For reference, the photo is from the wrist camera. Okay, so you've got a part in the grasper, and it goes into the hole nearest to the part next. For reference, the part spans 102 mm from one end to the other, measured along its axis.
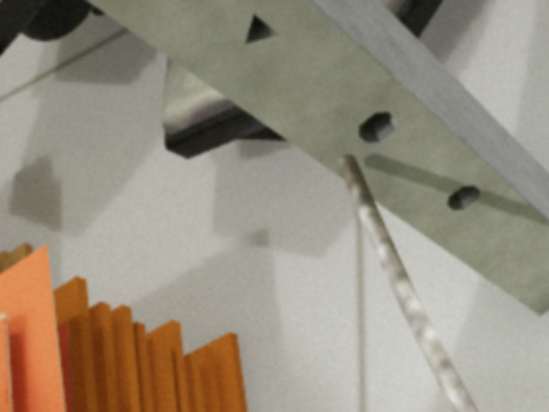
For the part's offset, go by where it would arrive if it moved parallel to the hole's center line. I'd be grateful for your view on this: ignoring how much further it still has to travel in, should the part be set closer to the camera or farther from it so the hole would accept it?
closer

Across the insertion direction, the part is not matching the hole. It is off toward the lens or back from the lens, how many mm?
Back from the lens, 1.9 mm.

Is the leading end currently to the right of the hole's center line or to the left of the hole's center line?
Left

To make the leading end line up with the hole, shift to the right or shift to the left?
Right

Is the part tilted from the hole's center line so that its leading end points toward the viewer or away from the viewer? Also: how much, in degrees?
Away, 2°

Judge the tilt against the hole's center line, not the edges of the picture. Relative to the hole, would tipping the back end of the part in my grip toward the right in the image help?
No

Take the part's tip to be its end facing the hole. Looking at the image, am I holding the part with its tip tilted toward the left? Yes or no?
Yes
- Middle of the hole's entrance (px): [377, 127]
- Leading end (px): [346, 161]
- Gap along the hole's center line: 0.0030 m
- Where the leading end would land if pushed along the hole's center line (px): [341, 149]
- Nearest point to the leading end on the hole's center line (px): [382, 138]
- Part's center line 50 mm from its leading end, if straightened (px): [429, 368]
